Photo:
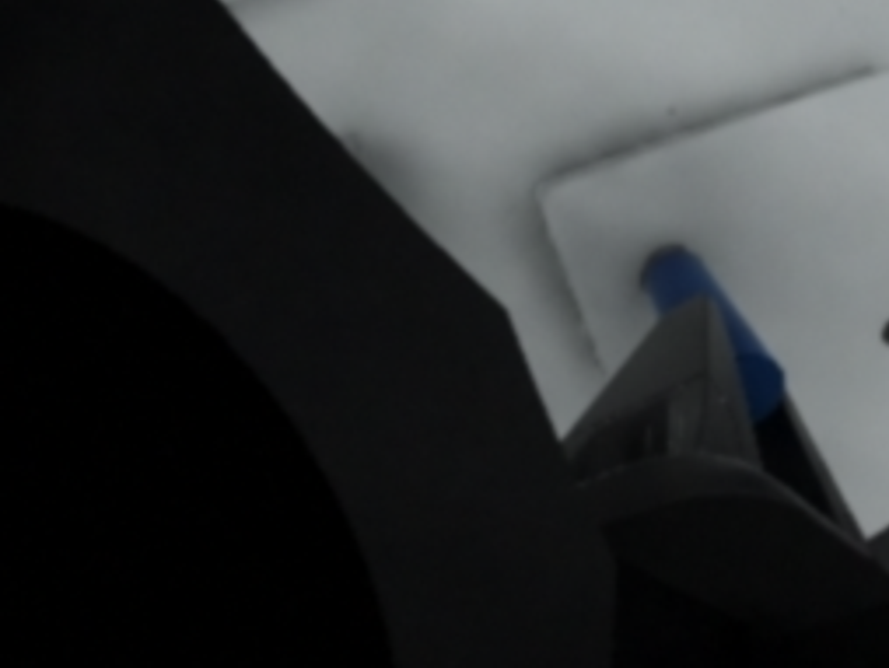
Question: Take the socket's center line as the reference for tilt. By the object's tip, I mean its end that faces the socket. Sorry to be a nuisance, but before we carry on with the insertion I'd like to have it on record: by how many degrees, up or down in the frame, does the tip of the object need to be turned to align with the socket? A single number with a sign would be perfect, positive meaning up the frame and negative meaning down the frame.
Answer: -10°
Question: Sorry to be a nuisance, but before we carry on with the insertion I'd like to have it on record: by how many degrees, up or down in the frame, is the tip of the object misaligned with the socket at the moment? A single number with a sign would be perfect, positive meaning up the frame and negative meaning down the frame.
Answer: +10°
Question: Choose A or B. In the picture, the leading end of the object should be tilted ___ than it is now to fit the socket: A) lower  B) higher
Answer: A
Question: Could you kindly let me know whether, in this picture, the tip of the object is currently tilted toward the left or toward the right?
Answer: The tip is tilted toward the right.
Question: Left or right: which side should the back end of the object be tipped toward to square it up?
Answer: Right
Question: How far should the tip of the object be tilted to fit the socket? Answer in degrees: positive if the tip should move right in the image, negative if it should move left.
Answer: -3°
